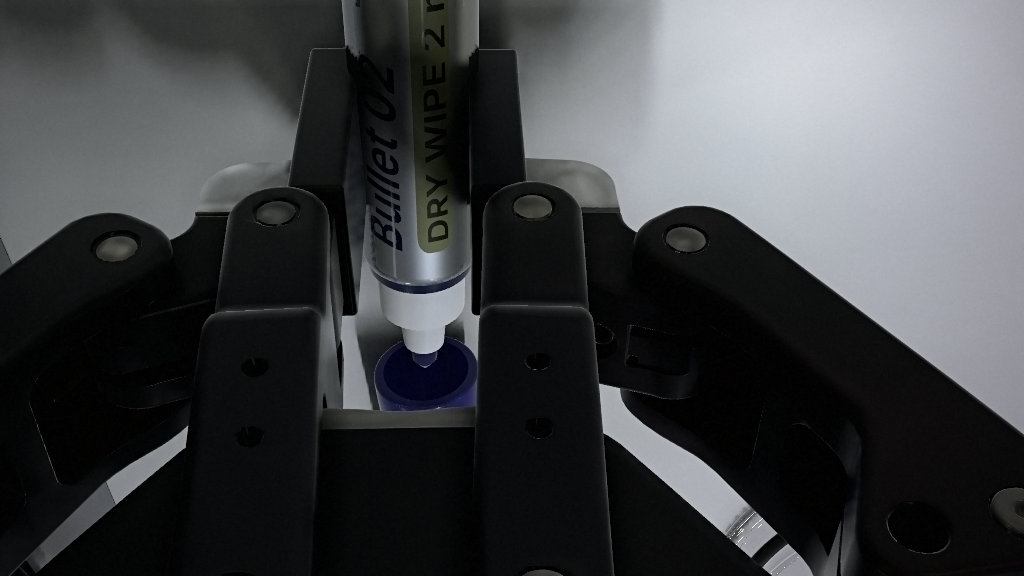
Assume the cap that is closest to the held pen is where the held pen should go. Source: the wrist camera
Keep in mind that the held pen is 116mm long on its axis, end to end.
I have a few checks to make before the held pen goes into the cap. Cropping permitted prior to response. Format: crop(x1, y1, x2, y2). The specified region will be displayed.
crop(320, 220, 530, 430)
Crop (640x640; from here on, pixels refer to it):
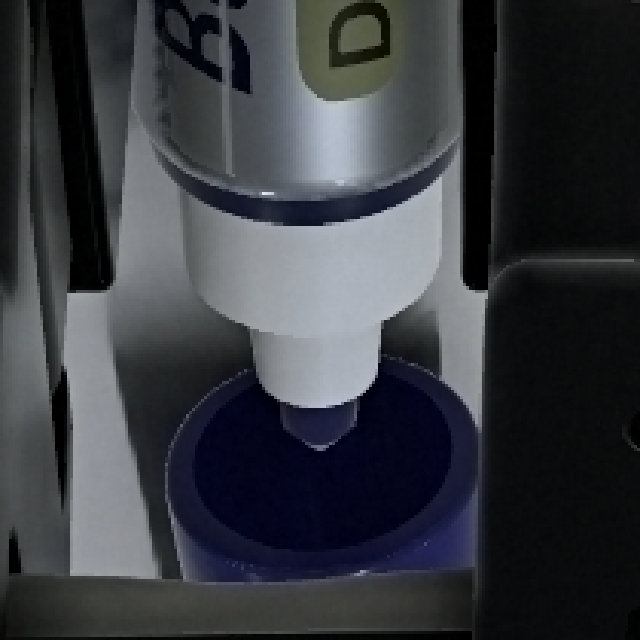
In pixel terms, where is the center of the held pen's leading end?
(320, 452)
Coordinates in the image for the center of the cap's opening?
(322, 455)
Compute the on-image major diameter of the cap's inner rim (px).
261 px
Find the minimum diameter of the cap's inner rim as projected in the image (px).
183 px
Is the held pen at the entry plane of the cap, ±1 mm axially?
Yes
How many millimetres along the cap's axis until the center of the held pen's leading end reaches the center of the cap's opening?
0.7 mm
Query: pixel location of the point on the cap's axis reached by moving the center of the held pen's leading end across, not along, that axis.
(321, 446)
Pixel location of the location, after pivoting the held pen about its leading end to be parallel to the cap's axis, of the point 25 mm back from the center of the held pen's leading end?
(275, 128)
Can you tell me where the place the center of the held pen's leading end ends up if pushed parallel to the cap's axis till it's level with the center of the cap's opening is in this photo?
(321, 460)
